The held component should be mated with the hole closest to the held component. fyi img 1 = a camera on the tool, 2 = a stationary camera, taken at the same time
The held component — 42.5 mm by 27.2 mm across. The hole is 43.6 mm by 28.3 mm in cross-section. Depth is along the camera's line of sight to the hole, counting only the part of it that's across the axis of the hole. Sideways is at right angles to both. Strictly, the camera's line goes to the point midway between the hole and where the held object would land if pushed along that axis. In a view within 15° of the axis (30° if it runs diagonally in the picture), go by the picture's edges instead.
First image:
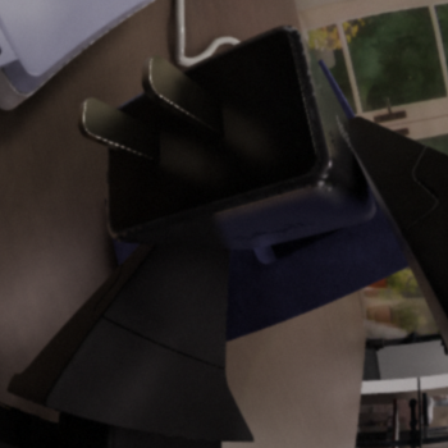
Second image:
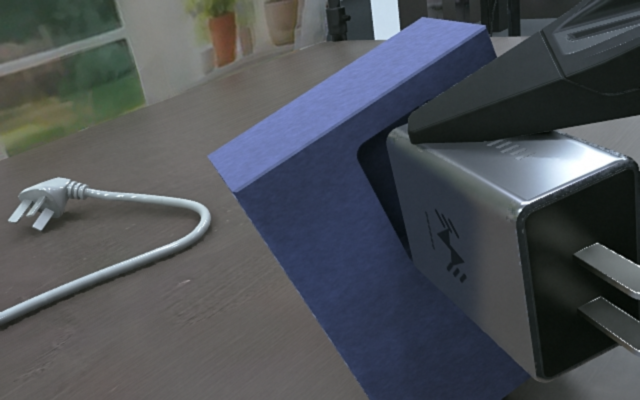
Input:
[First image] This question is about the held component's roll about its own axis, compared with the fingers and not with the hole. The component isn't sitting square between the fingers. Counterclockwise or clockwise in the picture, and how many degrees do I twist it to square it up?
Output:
Counterclockwise, 5°

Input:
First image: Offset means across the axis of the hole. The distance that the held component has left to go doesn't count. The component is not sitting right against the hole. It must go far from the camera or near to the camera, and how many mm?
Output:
Far from the camera, by 2.7 mm.

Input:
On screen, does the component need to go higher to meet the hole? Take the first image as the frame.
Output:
No

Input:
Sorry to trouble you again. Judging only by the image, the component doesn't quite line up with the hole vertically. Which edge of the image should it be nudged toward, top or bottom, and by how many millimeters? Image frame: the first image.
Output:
Bottom, 2.9 mm

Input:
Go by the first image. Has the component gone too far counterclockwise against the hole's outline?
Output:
No

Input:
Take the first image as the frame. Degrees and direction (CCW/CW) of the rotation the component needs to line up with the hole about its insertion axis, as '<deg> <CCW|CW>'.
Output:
12 CCW
